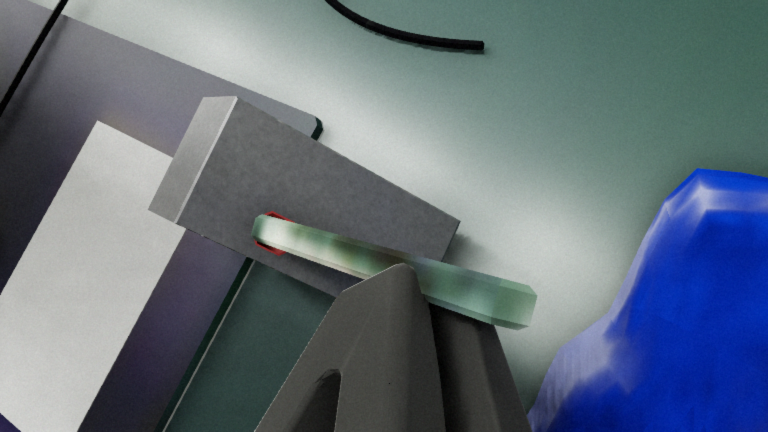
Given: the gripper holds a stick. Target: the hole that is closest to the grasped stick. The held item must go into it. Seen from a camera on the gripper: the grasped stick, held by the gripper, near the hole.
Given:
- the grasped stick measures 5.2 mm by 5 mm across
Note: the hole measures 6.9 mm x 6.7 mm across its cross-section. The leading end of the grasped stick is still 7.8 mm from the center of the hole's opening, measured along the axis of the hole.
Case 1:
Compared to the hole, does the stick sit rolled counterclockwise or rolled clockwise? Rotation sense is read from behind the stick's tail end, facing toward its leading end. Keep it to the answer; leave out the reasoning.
counterclockwise

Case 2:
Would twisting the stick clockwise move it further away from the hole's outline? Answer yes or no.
No

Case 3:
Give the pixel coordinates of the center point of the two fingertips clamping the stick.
[408, 284]

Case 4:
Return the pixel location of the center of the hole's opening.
[275, 233]

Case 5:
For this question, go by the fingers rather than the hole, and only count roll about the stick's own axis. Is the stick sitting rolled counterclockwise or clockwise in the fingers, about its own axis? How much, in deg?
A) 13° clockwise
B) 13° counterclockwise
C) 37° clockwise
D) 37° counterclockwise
B

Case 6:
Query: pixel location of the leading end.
[266, 229]

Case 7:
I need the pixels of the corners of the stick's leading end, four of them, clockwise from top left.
[256, 212], [282, 219], [275, 245], [249, 239]

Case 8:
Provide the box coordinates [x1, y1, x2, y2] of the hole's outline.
[256, 213, 294, 252]

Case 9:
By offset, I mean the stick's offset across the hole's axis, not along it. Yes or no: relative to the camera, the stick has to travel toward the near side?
No

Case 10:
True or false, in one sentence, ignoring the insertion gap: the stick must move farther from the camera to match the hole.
True, it must move farther from the camera.

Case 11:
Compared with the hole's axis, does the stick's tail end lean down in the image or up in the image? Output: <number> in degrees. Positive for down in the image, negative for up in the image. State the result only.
-1

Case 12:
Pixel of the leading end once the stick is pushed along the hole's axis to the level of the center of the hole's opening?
[253, 224]
